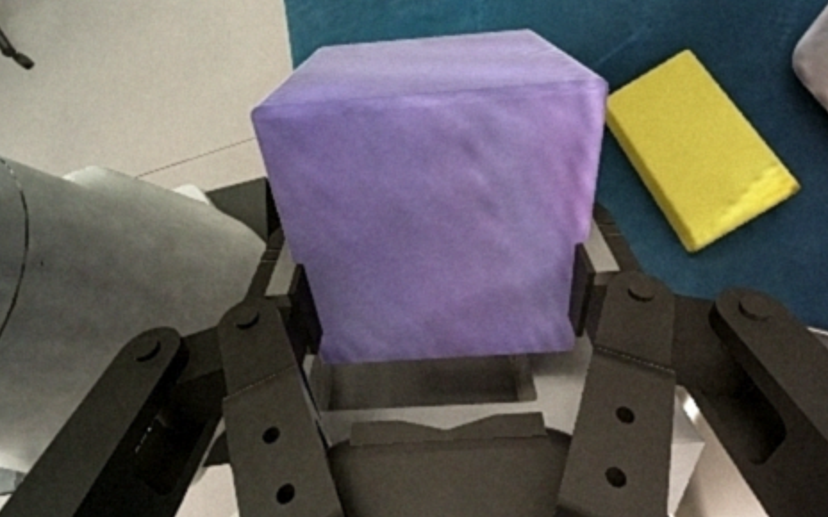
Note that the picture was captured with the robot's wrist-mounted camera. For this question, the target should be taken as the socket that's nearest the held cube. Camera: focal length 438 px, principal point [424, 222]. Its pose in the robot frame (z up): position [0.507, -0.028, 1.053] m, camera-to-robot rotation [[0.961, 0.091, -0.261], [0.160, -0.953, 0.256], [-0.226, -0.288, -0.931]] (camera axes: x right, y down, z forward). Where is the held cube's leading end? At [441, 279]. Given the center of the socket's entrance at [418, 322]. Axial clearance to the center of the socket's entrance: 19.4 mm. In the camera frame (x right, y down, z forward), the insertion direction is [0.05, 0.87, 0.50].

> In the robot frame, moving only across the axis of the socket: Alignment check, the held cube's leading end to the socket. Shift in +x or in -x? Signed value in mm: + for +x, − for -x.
-9
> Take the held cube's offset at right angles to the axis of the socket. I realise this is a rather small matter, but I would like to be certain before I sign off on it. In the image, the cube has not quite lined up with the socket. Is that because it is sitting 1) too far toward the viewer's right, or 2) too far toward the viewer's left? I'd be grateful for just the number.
1
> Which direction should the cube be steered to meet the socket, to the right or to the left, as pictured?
It should be steered to the left.
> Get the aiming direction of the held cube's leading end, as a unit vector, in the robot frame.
[0.02, -0.67, -0.74]
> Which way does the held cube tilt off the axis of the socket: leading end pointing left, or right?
right
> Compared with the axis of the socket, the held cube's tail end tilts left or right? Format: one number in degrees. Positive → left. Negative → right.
+1.5
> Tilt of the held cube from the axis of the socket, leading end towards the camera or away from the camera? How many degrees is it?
1.3 deg away
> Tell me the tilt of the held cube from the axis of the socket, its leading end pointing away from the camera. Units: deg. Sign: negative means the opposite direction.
+1.3
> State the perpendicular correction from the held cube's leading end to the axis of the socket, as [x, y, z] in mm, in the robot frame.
[-9.0, -1.5, 1.4]
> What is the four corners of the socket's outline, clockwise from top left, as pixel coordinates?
[337, 269], [499, 260], [539, 401], [298, 412]
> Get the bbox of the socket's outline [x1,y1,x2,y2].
[298, 260, 539, 412]
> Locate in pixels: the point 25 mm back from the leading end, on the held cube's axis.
[436, 217]
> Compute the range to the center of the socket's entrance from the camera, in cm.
16.5 cm
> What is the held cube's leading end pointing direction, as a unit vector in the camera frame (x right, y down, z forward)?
[0.08, 0.85, 0.52]
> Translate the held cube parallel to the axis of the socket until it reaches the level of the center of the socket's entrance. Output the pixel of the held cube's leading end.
[443, 322]
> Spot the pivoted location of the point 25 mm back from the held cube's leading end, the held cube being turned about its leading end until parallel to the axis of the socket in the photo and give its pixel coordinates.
[438, 216]
